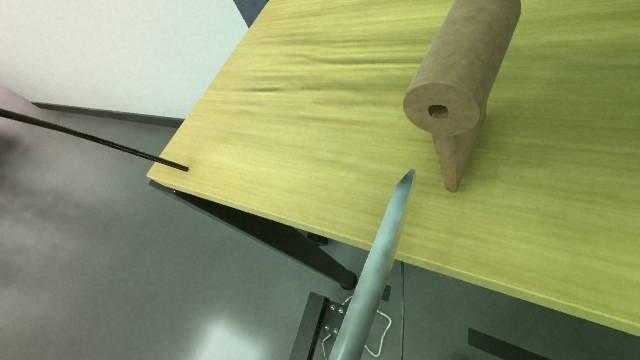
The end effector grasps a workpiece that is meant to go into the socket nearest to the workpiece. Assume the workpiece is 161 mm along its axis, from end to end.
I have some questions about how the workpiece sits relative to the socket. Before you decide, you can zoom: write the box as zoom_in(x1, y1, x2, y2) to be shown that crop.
zoom_in(320, 60, 510, 250)
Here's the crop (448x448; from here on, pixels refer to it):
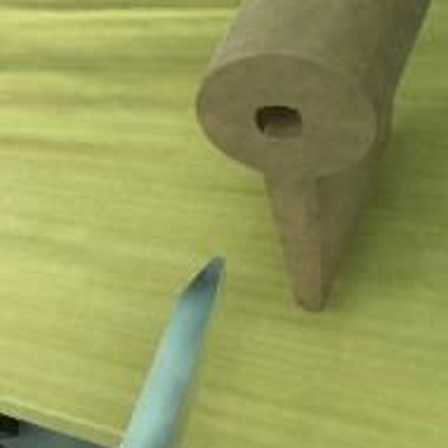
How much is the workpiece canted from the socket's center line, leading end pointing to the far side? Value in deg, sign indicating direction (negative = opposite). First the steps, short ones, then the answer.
If it were straight, the workpiece would be seen about 62° from end-on
It's seen about 59° from end-on
Its tail end leans 62 - 59 = 3° to the near side, so its leading end points to the far side
Answer: 3
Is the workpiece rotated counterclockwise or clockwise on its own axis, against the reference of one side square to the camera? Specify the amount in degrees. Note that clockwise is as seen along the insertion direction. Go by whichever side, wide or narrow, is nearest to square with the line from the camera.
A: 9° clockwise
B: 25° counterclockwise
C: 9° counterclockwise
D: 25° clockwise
B
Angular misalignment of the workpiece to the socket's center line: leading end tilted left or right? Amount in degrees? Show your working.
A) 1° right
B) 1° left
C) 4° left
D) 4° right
Leading end at (219, 259)
20 mm back along its center line: (160, 422)
If it were straight, that would be at (146, 418)
The difference has a component of 13.5 px right
At about 10.38 px/mm, that's 13.5 / 10.38 = 1.3 mm
Its tail end leans asin(1.3 / 20) = 4° that way, so its leading end points left
Answer: C
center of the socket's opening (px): (278, 122)
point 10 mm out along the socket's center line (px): (249, 185)
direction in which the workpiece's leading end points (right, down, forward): [0.43, -0.83, 0.35]
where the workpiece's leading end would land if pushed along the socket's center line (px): (282, 121)
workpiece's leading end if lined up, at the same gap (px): (215, 259)
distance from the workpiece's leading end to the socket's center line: 0.5 mm
